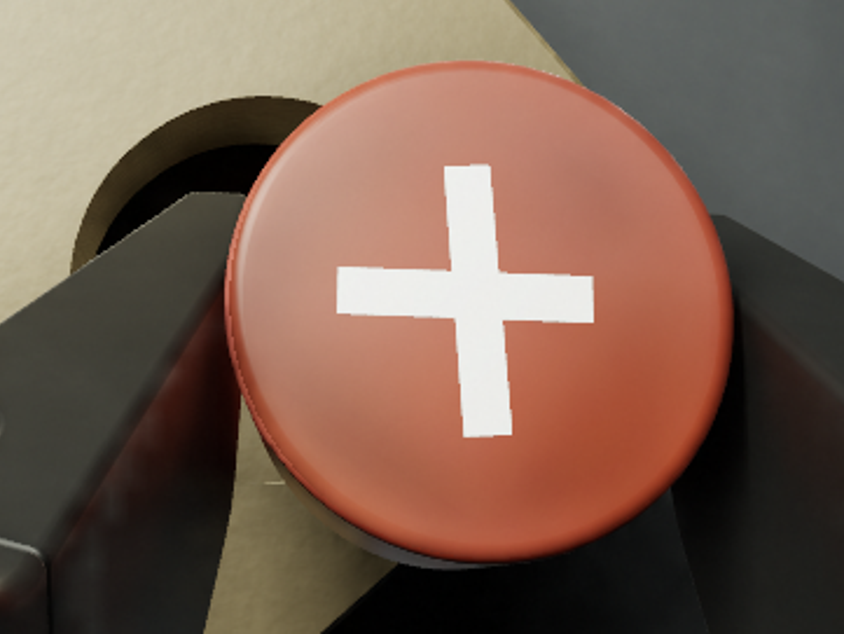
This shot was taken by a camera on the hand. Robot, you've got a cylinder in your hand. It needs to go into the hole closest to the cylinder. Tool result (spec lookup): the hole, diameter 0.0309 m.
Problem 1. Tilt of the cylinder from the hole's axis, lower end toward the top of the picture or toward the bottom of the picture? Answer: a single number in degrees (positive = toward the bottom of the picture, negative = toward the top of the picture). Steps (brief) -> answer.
Lower end at [439, 371]
30 mm back along its center line: [488, 296]
If it were straight, that would be at [517, 336]
The difference has a component of 40.4 px toward the top of the picture
At about 17.65 px/mm, that's 40.4 / 17.65 = 2.3 mm
Its upper end leans asin(2.3 / 30) = 4° that way, so its lower end points toward the bottom of the picture
So: 4
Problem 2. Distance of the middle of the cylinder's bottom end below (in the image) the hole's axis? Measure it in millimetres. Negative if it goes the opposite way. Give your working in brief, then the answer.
Lower end at [439, 371], hole at [267, 284]
Gap along the axis ≈ 7.0 mm
Pushed straight in, it lands at [426, 376]
Its miss has a component of 90.9 px toward the bottom of the picture
Scale that way ≈ 12.74 px/mm
Offset = 90.9 / 12.74 = 7.1 mm
So: 7.1
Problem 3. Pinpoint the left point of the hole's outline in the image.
[68, 282]
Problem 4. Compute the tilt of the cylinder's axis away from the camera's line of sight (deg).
10°
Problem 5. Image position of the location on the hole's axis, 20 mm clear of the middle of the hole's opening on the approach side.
[280, 249]
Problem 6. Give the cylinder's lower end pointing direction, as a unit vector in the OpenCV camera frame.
[-0.04, 0.32, 0.95]
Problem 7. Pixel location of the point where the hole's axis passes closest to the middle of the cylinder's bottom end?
[271, 273]
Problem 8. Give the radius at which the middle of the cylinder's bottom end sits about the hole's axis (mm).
14.5 mm
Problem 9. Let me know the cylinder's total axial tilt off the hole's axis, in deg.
5°
